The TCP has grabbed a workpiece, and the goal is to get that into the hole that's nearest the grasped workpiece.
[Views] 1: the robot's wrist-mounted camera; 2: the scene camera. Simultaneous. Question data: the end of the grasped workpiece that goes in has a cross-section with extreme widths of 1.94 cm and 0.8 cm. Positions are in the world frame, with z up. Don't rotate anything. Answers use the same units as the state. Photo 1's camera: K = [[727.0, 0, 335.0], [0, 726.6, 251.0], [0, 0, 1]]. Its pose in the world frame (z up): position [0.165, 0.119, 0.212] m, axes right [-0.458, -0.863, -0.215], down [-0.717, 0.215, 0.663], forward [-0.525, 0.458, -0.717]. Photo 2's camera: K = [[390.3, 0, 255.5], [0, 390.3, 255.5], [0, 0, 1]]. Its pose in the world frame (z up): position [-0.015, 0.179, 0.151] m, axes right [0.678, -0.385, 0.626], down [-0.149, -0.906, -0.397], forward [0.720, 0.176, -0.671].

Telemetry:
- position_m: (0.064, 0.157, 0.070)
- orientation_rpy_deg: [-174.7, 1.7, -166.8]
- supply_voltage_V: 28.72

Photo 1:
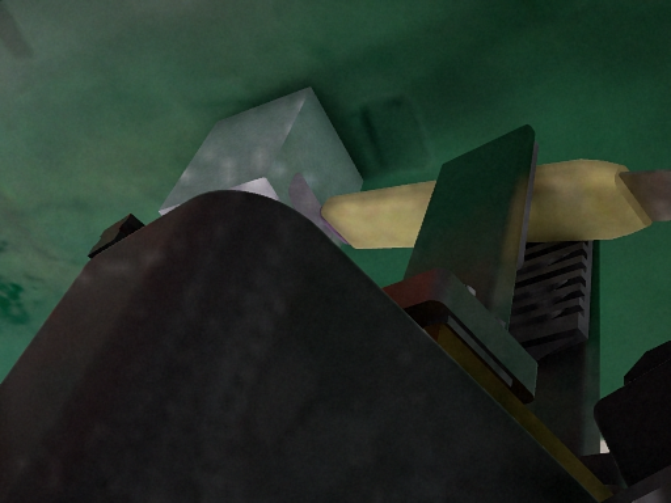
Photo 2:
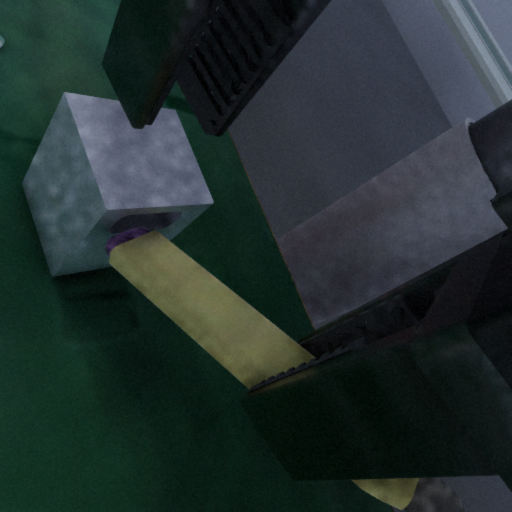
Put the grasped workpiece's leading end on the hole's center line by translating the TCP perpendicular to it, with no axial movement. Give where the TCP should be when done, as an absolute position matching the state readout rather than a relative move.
(0.073, 0.157, 0.073)
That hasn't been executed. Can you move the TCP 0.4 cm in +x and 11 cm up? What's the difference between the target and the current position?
(0.004, 0.000, 0.110)
